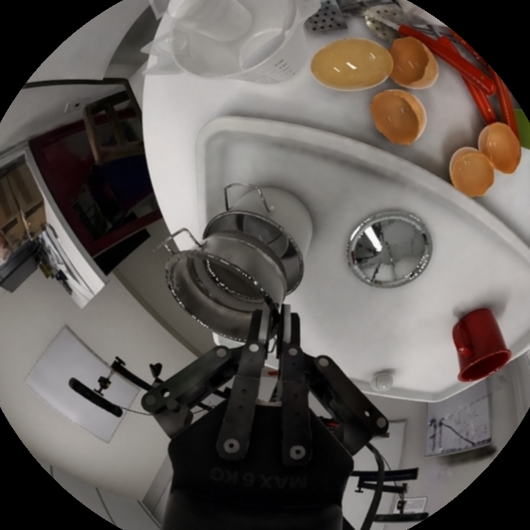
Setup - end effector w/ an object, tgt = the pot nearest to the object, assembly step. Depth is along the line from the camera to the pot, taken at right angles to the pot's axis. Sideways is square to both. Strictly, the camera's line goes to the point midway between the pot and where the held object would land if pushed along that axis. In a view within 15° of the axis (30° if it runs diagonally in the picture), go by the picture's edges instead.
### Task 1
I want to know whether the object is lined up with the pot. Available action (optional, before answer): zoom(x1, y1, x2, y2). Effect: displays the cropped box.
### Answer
zoom(150, 170, 340, 360)
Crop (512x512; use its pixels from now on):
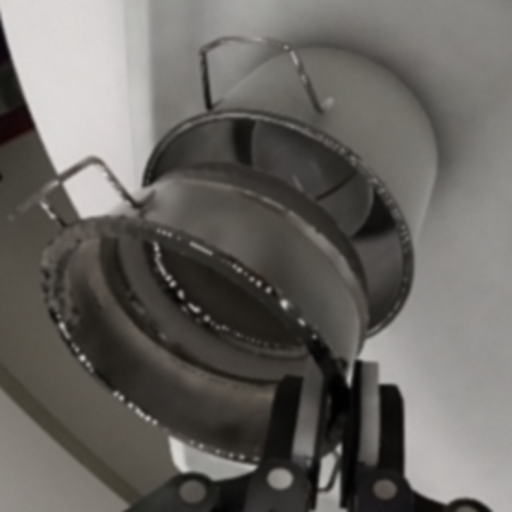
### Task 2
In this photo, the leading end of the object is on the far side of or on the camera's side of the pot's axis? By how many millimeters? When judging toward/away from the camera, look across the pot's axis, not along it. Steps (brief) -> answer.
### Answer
Leading end at (250, 266), pot at (266, 246)
Gap along the axis ≈ 3.5 mm
Pushed straight in, it lands at (254, 260)
Its miss has a component of 17.5 px away from the camera
Scale that way ≈ 2.1 px/mm
Offset = 17.5 / 2.1 = 8.3 mm
Final answer: 8.3 mm to the far side
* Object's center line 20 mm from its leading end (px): (223, 307)
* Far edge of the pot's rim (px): (221, 316)
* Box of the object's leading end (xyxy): [146, 160, 368, 351]
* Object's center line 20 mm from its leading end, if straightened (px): (224, 307)
